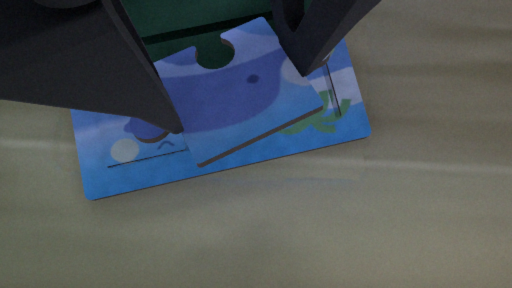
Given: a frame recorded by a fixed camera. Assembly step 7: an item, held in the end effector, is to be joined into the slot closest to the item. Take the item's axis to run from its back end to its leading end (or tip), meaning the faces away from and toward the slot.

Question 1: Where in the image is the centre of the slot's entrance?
(203, 29)

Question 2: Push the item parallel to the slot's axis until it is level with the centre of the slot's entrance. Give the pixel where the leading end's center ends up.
(201, 20)

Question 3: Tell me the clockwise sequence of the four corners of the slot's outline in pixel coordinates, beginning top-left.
(106, 44), (294, 6), (295, 14), (110, 52)

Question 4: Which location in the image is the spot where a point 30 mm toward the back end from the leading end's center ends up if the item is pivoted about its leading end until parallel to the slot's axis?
(223, 100)

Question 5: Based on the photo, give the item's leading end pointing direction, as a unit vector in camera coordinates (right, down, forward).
[-0.44, -0.77, 0.46]

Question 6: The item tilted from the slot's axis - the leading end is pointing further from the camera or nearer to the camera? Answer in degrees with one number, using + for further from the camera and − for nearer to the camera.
-15

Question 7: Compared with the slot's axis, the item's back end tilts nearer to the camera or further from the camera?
further

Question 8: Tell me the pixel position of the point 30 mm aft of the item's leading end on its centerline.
(248, 111)

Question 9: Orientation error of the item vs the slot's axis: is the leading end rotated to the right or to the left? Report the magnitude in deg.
left, 12°

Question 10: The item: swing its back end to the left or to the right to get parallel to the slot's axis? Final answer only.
left

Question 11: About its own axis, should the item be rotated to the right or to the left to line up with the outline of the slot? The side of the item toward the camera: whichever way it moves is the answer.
right

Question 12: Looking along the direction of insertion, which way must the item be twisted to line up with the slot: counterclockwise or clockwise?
clockwise

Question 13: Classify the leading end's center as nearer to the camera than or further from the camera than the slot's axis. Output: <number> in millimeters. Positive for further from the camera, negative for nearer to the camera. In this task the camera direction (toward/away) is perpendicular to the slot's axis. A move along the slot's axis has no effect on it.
-3.3

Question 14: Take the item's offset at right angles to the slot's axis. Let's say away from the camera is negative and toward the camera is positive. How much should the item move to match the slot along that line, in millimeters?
-3.3 mm

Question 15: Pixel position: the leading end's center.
(207, 42)
